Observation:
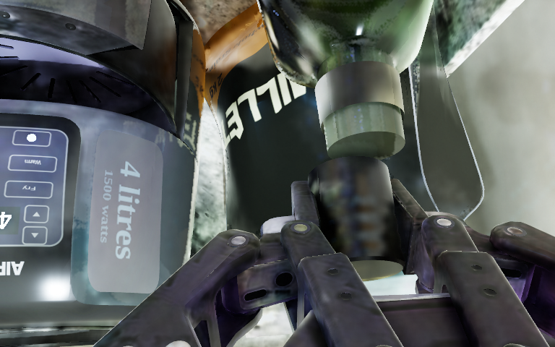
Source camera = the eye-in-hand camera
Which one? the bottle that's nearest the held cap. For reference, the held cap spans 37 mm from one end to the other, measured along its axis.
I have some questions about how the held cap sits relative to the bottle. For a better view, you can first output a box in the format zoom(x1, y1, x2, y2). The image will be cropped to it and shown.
zoom(250, 80, 470, 300)
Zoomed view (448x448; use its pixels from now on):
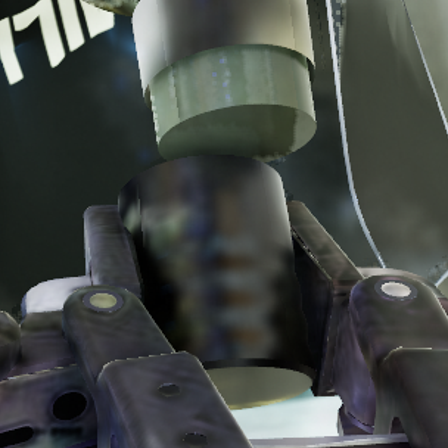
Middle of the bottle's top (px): [236, 139]
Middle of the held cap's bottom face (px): [199, 195]
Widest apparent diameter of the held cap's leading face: 165 px
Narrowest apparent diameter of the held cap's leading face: 74 px
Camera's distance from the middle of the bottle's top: 15.3 cm
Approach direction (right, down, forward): [-0.05, -0.93, 0.37]
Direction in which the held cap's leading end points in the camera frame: [-0.04, -0.88, 0.47]
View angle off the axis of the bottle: 66°
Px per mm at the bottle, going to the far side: 2.3
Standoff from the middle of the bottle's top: 5 mm
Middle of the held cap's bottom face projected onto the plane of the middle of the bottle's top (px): [196, 172]
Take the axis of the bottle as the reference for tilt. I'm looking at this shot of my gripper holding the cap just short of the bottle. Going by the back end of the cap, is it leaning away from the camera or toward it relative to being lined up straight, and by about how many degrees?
Toward the camera, 7°
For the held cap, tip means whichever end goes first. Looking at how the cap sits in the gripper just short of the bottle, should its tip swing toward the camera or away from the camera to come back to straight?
Its tip should swing 7° toward the camera.
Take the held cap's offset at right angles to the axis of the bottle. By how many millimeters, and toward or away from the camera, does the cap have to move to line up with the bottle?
13 mm toward the camera.
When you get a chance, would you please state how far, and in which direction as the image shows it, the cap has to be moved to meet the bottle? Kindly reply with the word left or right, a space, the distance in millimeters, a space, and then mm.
right 8 mm
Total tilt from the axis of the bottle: 7°
